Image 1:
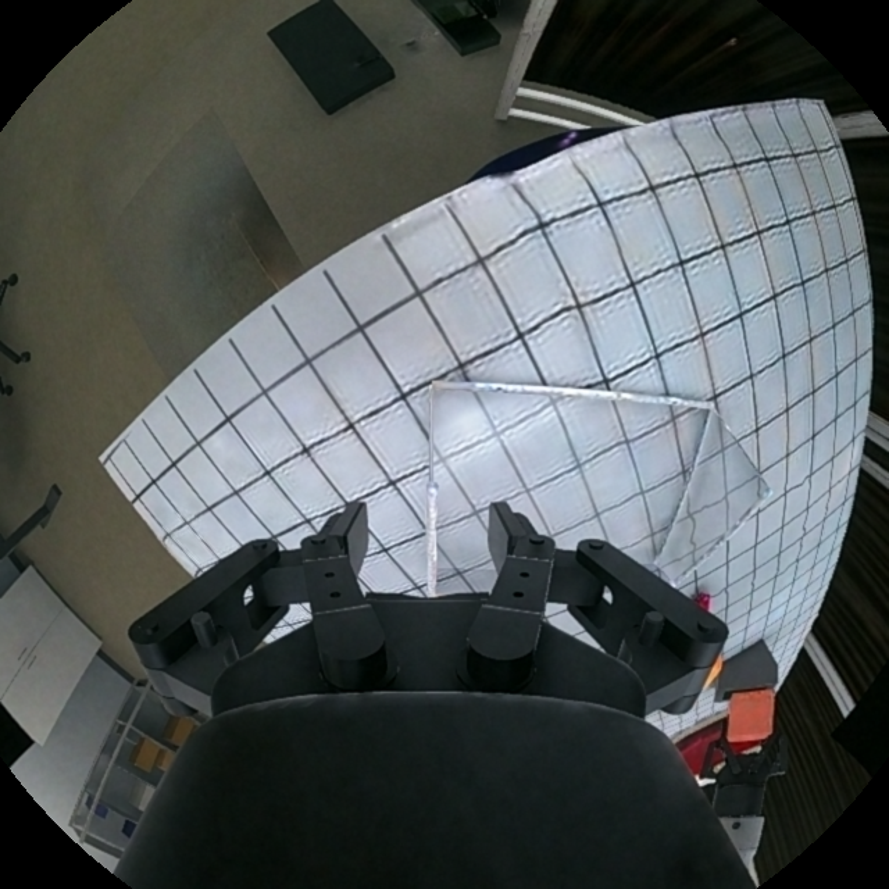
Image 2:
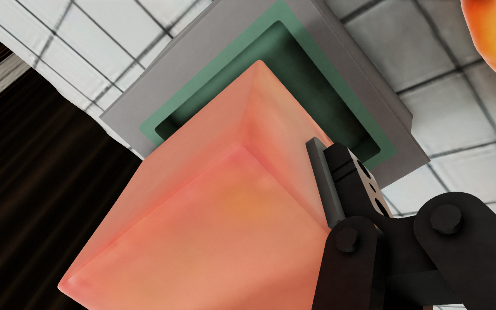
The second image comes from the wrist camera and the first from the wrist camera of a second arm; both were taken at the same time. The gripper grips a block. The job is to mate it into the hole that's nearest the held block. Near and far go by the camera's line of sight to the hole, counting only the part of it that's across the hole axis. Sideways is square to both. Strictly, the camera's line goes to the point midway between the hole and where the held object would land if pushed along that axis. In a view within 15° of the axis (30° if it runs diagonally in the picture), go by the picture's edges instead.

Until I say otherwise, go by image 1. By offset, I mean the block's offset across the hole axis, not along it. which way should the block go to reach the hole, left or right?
left
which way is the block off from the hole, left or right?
right
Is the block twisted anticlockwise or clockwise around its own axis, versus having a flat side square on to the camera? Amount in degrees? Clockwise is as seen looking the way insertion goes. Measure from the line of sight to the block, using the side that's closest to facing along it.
6° clockwise
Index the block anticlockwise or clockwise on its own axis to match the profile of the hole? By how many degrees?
1° clockwise
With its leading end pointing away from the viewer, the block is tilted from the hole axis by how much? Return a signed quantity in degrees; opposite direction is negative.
0
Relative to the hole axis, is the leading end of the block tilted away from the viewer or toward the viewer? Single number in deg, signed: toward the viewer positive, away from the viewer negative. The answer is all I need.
0
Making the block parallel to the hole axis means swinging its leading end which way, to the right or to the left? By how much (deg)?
0°
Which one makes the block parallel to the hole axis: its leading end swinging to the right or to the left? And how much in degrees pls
0°
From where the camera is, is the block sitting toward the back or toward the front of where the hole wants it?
front
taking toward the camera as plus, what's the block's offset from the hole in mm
+3.9 mm
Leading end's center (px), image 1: (751,696)
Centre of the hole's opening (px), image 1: (743,694)
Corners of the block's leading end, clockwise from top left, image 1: (732,693), (774,688), (767,698), (729,702)
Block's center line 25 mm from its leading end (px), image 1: (750,711)
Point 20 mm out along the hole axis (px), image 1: (742,706)
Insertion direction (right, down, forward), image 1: [0.36, -0.65, 0.66]
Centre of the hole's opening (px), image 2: (266,140)
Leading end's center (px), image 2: (252,170)
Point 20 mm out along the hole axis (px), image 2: (265,164)
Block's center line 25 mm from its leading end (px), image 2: (248,205)
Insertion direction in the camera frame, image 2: [0.08, -0.49, 0.87]
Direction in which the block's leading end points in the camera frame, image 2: [0.08, -0.49, 0.87]
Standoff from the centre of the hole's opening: 5.4 mm
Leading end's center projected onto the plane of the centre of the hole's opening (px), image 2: (253,164)
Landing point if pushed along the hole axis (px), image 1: (751,692)
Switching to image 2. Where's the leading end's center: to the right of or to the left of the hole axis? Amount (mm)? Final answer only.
4.8 mm left
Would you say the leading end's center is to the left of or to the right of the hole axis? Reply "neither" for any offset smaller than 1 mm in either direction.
Left
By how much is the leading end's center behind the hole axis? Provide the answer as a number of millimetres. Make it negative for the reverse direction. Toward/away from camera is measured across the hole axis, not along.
+12.3
